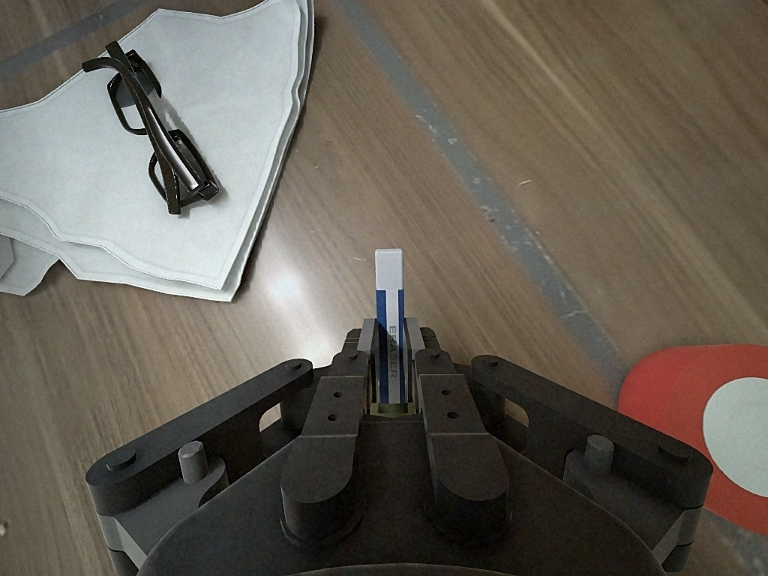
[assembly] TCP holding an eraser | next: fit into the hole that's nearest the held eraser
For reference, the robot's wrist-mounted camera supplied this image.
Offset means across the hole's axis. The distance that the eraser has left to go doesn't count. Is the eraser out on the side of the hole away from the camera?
No

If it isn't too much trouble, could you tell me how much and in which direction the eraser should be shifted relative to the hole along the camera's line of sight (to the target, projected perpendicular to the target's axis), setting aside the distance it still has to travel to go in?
4.8 mm away from the camera

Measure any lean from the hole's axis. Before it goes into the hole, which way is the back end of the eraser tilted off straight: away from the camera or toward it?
The back end is tilted 7° toward the camera.
